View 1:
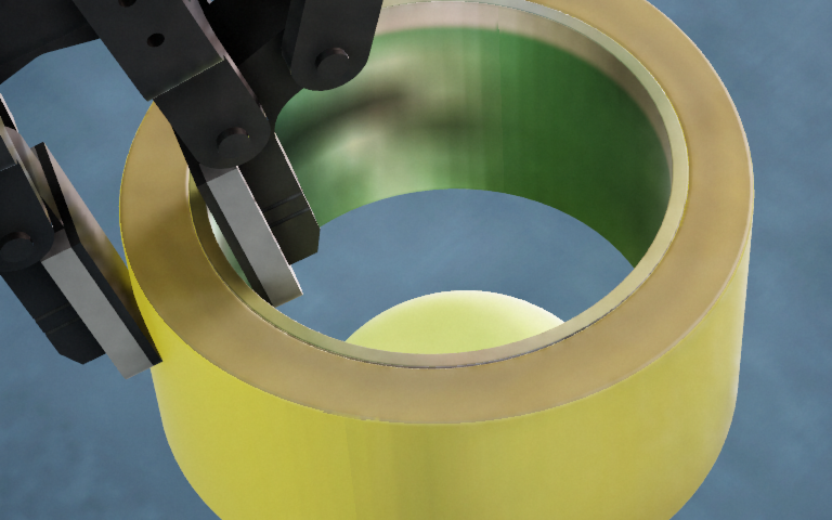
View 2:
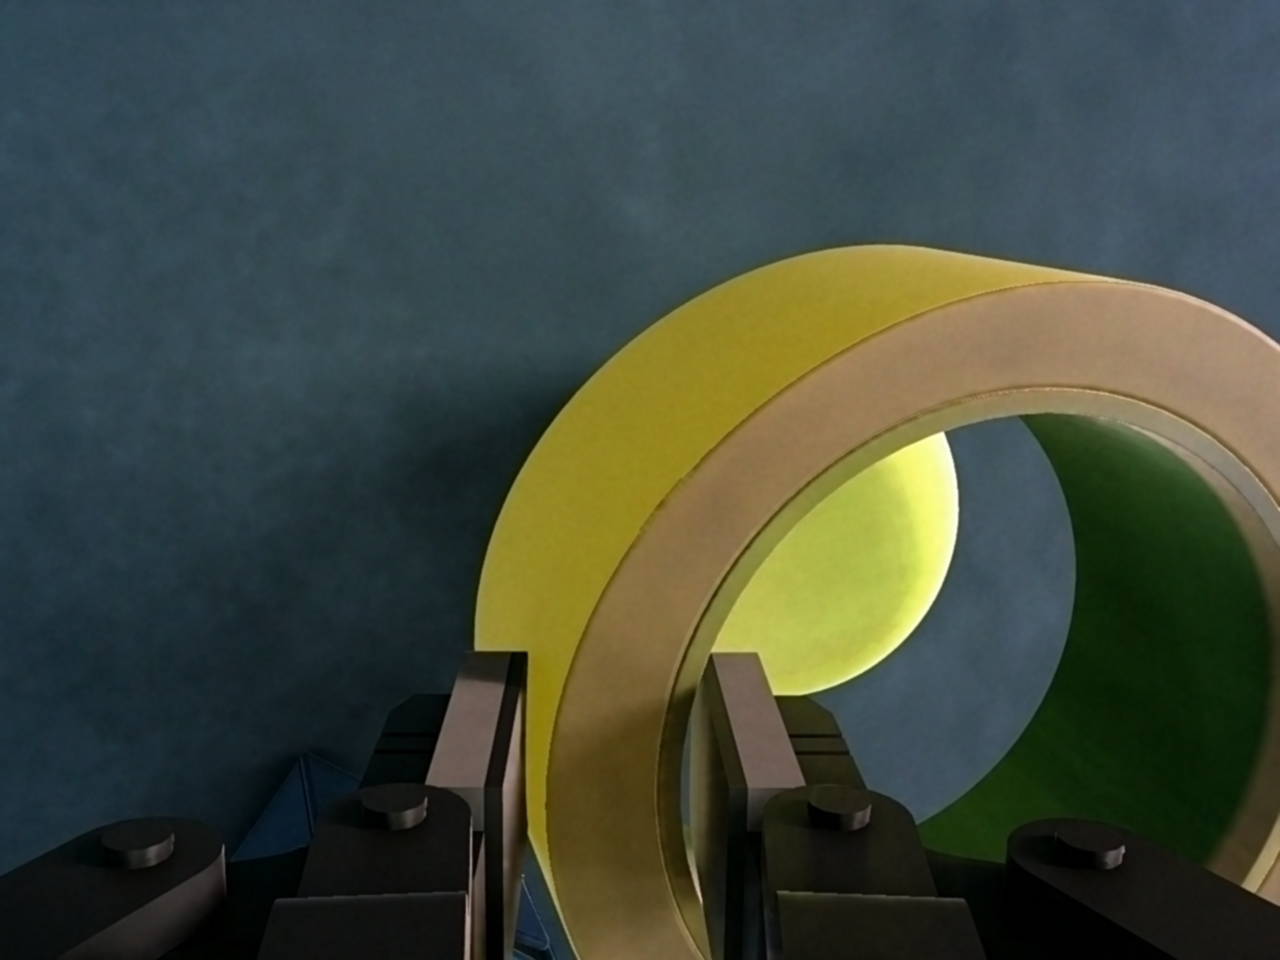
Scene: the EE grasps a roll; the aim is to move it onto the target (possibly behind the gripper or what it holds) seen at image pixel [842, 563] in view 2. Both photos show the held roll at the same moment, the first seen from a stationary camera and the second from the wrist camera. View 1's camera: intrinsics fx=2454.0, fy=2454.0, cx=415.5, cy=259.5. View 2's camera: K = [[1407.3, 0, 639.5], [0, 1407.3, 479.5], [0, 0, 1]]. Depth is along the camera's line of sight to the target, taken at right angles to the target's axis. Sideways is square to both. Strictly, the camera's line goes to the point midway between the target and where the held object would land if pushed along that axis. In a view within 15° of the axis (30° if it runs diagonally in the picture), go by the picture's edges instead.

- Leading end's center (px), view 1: (449, 349)
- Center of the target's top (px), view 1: (468, 361)
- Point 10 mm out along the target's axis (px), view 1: (469, 327)
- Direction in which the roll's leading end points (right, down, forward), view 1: [0.05, 0.63, 0.77]
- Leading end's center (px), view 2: (838, 608)
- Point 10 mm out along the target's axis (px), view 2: (872, 585)
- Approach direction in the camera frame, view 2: [-0.29, -0.25, 0.92]
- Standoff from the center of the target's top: 10 mm
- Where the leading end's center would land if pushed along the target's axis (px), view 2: (810, 585)
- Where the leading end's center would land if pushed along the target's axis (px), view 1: (448, 381)
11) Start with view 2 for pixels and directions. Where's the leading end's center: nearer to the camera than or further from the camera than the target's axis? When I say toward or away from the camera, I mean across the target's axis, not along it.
Nearer
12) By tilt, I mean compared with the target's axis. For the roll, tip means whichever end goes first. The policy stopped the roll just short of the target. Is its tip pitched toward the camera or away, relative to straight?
Its tip is pitched away from the camera.
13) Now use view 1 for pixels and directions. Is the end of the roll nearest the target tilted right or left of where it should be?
right
